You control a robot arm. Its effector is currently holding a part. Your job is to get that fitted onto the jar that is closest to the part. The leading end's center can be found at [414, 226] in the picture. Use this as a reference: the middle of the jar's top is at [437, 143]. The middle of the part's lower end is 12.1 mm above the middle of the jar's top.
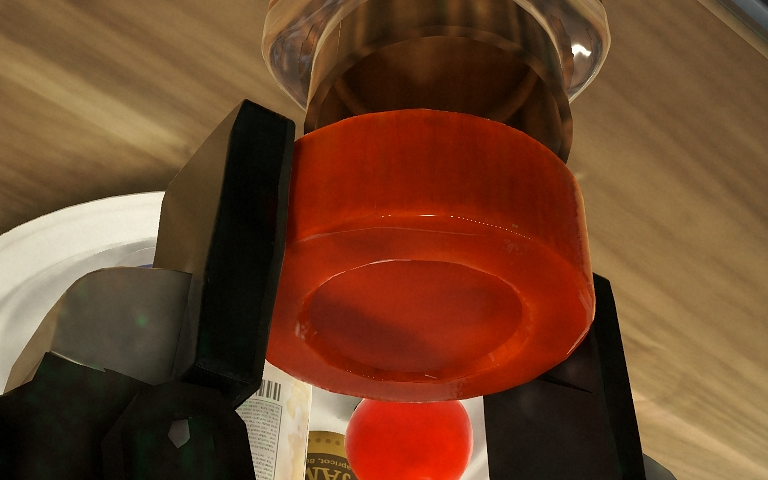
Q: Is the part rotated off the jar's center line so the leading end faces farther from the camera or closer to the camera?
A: closer
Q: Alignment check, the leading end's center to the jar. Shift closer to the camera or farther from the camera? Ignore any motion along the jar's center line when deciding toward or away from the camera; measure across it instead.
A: closer
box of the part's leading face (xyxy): [247, 107, 583, 314]
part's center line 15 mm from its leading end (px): [414, 324]
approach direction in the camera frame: [0.02, -0.70, 0.71]
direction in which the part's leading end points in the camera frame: [0.02, -0.80, 0.59]
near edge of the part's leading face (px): [410, 106]
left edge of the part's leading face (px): [248, 229]
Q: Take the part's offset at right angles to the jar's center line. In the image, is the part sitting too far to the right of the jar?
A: No
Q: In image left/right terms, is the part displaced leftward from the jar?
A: Yes
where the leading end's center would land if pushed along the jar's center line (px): [414, 167]
